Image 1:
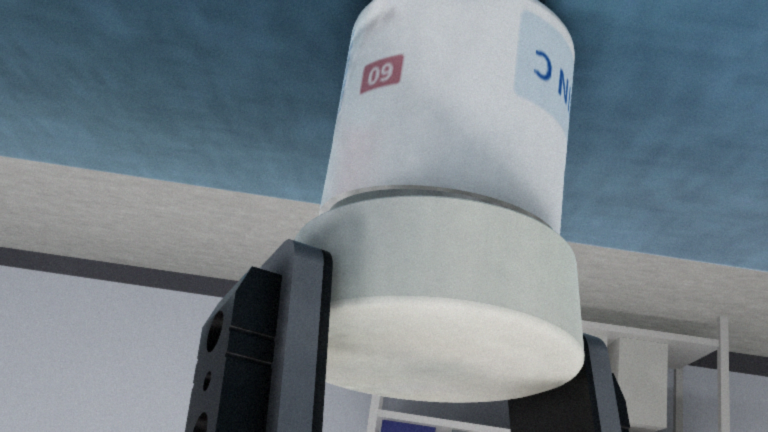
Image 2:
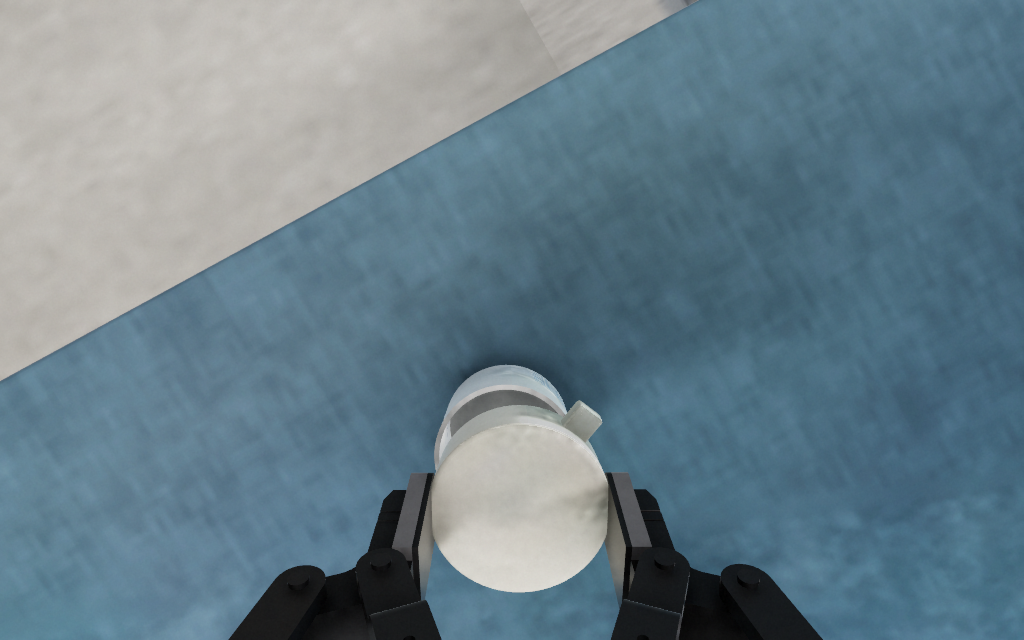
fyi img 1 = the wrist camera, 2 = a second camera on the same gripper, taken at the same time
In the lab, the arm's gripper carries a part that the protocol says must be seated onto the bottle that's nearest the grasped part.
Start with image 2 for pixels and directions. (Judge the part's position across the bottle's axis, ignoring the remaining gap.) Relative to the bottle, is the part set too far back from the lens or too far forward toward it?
Too far back from the lens, 6 mm.
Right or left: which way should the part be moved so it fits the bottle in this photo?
left
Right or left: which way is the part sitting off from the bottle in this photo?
right
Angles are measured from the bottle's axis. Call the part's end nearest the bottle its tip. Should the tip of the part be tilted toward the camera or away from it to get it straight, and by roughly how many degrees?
Away from the camera, 8°
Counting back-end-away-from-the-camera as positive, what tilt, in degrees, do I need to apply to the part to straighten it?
-8 degrees
